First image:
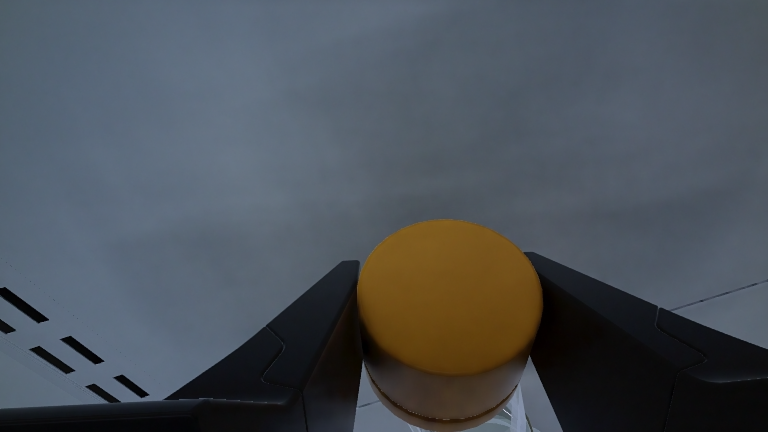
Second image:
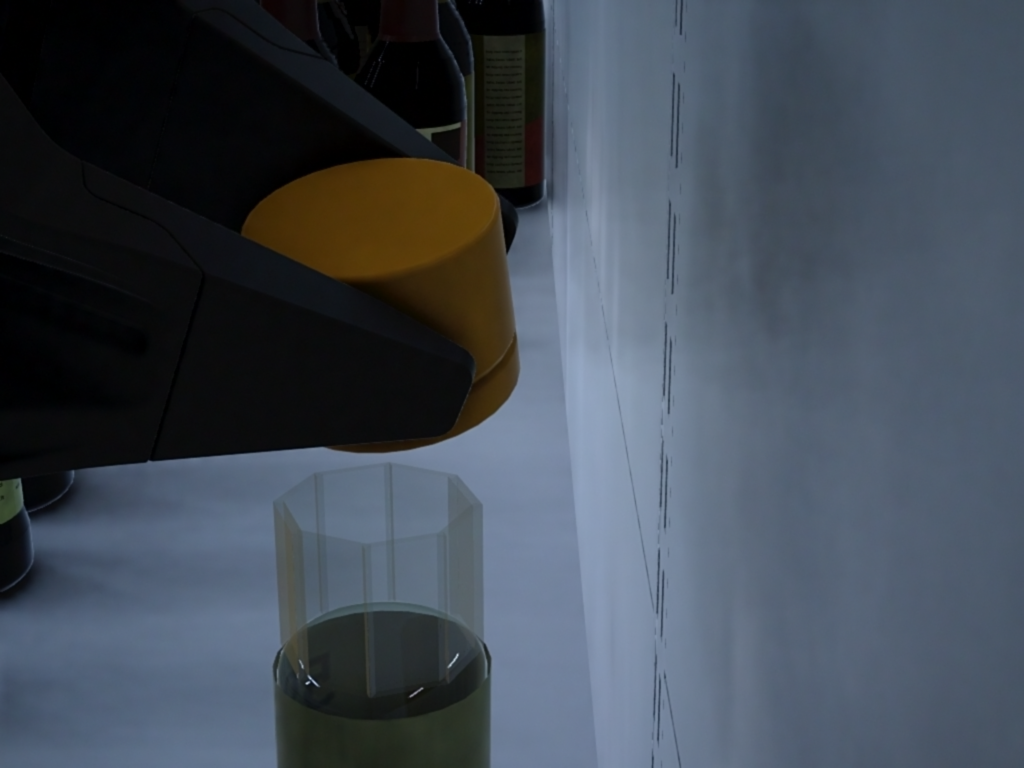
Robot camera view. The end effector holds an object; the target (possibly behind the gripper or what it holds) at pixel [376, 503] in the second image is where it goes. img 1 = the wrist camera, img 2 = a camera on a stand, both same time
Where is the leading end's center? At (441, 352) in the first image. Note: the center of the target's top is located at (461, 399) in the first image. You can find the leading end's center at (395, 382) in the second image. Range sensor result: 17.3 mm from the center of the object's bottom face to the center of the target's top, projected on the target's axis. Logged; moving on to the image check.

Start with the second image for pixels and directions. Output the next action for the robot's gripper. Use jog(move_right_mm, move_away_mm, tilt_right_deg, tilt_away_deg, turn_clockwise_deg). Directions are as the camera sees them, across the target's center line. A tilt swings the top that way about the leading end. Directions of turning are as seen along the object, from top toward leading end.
jog(-3.0, -0.4, 7, 12, 0)
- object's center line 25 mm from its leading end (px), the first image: (448, 288)
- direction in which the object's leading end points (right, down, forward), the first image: [0.04, 0.67, 0.74]
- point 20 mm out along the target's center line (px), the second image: (372, 365)
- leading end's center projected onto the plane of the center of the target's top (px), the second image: (398, 501)
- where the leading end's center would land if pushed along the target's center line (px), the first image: (455, 388)
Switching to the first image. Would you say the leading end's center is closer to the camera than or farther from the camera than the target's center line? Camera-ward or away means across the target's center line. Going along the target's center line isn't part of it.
farther
